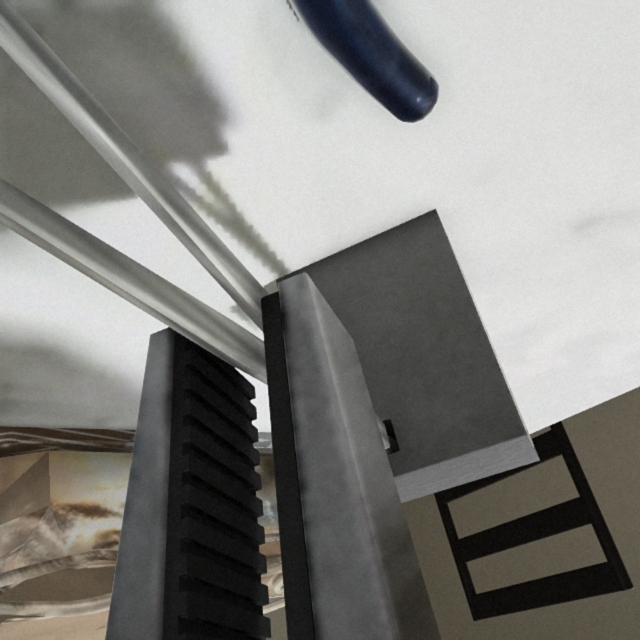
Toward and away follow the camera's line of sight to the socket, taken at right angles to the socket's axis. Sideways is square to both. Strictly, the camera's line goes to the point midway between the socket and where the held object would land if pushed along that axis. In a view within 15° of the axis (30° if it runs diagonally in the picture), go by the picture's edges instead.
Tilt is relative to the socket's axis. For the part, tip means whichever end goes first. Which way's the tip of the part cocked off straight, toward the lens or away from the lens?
Toward

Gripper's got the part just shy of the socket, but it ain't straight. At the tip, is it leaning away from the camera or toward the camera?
Toward

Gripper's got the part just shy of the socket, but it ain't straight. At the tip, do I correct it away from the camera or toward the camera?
Away

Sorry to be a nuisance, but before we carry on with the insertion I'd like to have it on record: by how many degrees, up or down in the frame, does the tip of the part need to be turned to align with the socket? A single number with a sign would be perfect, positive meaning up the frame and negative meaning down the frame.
+3°

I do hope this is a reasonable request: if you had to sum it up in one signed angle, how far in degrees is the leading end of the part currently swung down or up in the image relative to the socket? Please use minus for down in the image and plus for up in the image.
-3°

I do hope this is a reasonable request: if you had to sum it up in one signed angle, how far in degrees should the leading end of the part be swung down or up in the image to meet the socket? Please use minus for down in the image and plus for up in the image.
+3°
